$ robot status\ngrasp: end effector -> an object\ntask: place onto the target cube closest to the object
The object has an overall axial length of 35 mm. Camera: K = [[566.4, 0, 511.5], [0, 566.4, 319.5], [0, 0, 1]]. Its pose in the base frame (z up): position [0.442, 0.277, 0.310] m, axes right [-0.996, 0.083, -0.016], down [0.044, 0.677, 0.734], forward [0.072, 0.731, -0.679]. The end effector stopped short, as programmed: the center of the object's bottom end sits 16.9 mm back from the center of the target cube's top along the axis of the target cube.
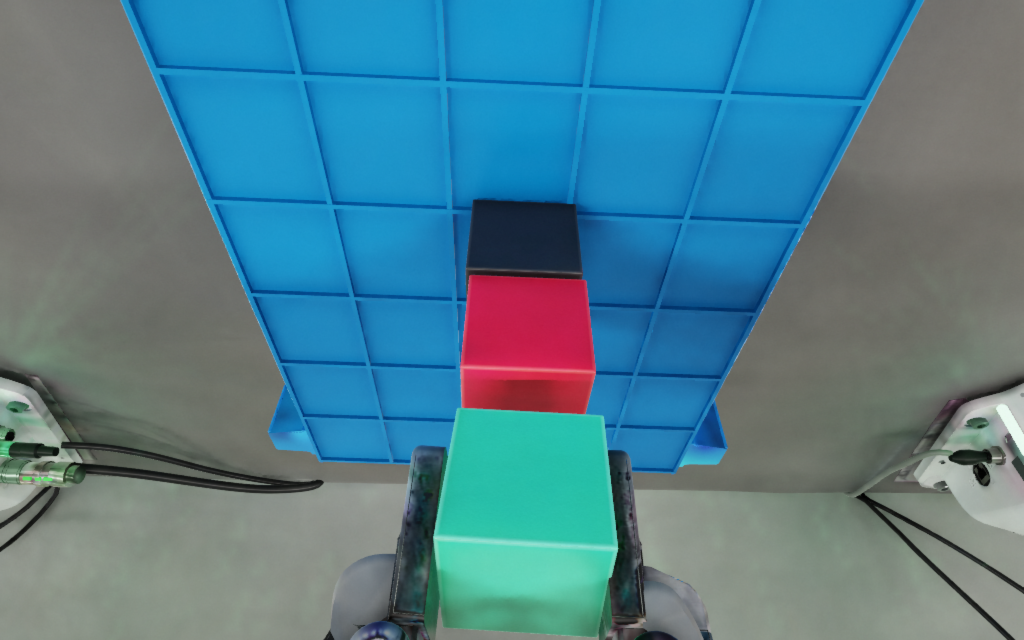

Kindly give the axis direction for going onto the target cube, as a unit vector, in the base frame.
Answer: [0.00, 0.00, -1.00]

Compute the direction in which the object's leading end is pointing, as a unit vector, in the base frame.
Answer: [-0.02, 0.20, -0.98]

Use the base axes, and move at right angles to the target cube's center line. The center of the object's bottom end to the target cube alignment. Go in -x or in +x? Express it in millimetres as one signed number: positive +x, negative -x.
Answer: 0.9

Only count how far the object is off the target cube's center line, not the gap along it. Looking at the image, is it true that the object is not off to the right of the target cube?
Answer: No

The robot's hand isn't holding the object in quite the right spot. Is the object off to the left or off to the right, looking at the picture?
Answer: It's off to the right.

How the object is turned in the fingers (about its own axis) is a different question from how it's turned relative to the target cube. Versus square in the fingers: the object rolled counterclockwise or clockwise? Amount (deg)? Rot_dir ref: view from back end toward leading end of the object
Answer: 1.3° clockwise

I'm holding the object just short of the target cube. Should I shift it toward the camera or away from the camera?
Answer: I should shift it away from the camera.

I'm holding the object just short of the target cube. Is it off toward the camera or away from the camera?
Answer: It's off toward the camera.

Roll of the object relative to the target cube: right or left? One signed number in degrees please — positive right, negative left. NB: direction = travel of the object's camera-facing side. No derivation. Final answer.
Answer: -1.8

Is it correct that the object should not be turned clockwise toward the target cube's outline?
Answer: No

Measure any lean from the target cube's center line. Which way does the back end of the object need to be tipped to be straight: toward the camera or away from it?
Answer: The back end needs to be tipped away from the camera.

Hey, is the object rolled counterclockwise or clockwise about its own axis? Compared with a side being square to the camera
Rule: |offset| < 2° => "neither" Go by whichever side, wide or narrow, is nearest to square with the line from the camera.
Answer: neither
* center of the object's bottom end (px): (527, 459)
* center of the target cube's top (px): (524, 408)
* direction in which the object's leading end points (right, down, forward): [0.05, -0.59, 0.81]
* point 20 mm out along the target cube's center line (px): (524, 474)
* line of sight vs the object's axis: 49.7°
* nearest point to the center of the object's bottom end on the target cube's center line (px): (524, 463)
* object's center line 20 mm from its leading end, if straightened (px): (527, 537)
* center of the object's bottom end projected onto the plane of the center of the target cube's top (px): (527, 404)
